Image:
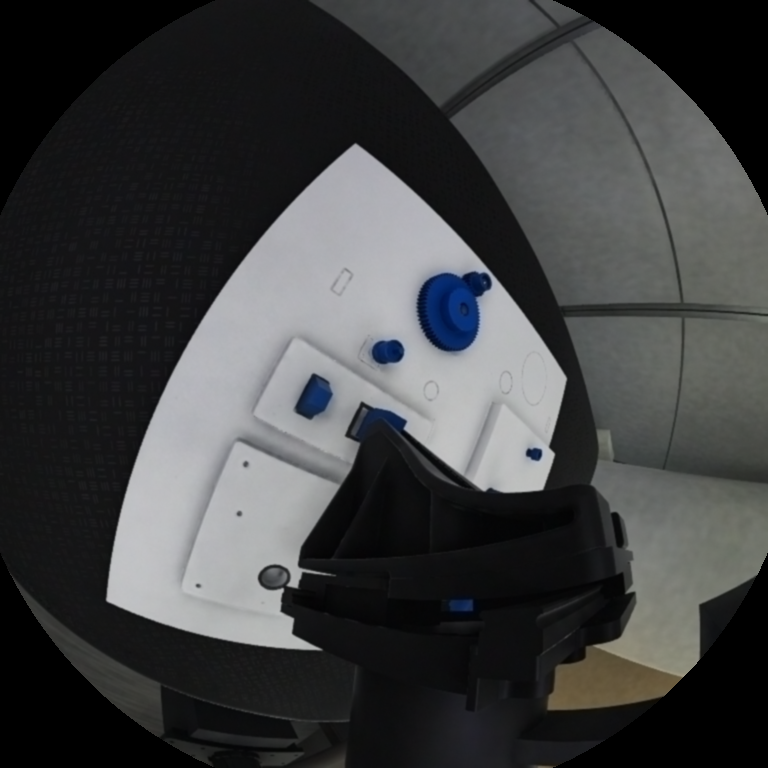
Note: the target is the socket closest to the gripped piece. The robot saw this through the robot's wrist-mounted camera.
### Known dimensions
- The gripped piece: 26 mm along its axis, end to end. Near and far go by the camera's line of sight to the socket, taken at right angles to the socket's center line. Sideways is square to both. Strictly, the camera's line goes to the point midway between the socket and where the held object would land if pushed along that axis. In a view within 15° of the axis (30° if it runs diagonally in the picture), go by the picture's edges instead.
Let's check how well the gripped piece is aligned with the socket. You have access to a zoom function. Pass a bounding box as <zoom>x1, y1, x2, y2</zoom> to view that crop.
<zoom>300, 370, 400, 470</zoom>
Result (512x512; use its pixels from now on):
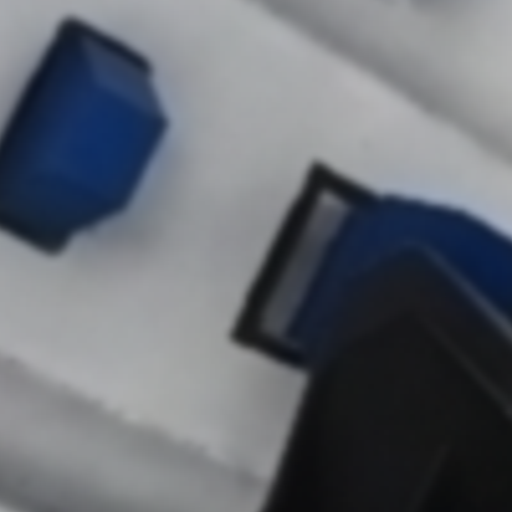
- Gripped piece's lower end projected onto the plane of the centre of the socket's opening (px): (305, 276)
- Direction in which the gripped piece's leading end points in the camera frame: [-0.50, -0.03, 0.87]
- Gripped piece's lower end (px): (342, 288)
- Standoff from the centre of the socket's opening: 9.4 mm
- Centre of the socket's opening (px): (322, 274)
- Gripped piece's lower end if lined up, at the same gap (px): (360, 287)
